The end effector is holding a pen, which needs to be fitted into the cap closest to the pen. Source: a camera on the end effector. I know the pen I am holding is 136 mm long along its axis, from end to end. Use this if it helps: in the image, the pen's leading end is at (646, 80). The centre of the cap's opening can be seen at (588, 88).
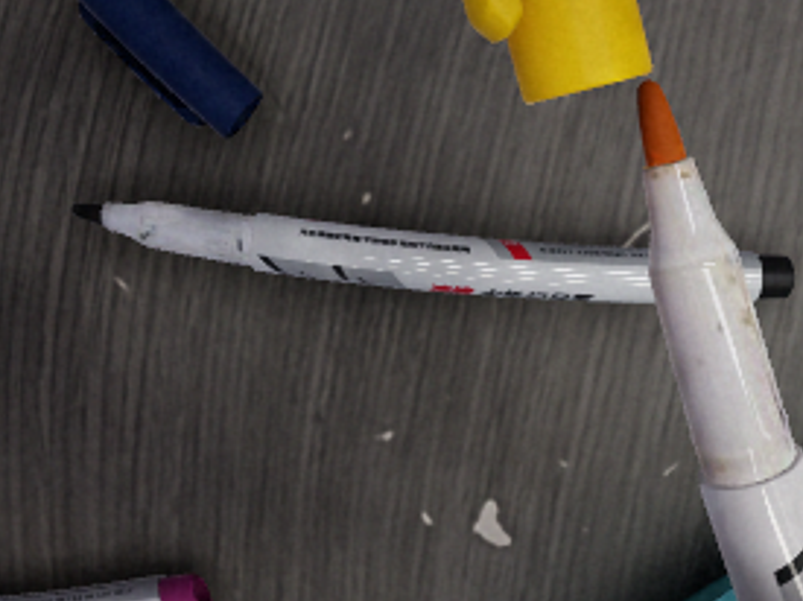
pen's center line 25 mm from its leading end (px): (717, 353)
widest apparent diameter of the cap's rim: 113 px
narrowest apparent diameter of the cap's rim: 2 px
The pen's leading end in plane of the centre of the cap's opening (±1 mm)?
yes
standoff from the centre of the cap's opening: 0.6 mm
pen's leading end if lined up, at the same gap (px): (590, 95)
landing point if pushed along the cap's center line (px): (644, 73)
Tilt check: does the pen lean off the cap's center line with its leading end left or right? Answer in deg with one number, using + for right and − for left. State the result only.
+1
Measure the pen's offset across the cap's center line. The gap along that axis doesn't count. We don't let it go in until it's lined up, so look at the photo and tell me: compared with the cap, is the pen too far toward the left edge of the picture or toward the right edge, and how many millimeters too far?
Toward the right edge, 4.8 mm
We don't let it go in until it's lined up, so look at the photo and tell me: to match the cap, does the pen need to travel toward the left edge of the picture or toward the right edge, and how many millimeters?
Toward the left edge, 4.8 mm
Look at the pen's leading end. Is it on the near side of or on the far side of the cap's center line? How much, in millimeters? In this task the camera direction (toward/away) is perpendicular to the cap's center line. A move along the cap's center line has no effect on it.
Can't tell exactly from this view: somewhere between 0.0 mm and 26.0 mm to the far side. I'd look again from closer, or from another side.
